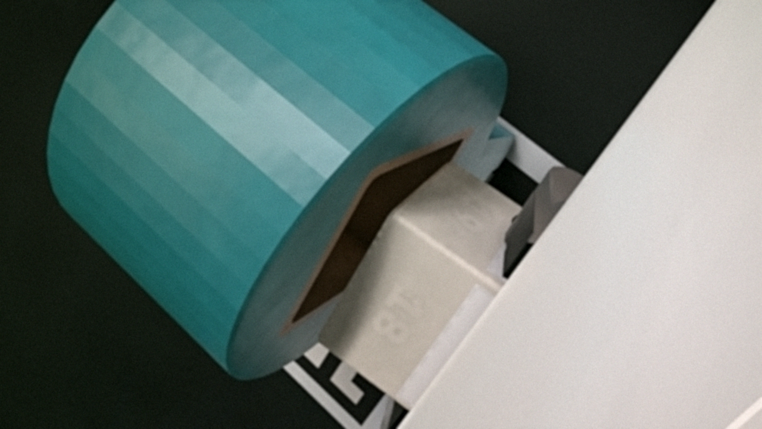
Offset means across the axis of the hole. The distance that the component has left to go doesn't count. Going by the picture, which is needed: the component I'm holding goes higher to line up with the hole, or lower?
higher
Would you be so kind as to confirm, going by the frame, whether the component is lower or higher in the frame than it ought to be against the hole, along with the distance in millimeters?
Lower, 2.0 mm
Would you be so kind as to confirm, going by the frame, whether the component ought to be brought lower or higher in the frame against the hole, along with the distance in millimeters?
Higher, 2.0 mm
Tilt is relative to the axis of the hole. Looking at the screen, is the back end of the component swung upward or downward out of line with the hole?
upward
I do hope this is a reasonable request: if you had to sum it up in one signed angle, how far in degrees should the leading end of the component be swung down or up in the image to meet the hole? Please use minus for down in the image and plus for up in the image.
+5°
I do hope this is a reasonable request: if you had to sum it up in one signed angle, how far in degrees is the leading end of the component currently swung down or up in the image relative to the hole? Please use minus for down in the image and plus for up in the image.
-5°
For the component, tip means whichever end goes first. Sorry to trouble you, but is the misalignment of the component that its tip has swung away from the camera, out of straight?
No
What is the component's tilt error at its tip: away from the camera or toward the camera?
The tip is off by 6° toward the camera.
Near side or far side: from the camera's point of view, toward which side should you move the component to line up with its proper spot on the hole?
Far side
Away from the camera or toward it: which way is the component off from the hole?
toward
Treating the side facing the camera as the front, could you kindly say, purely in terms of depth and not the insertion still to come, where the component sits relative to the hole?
In front of it
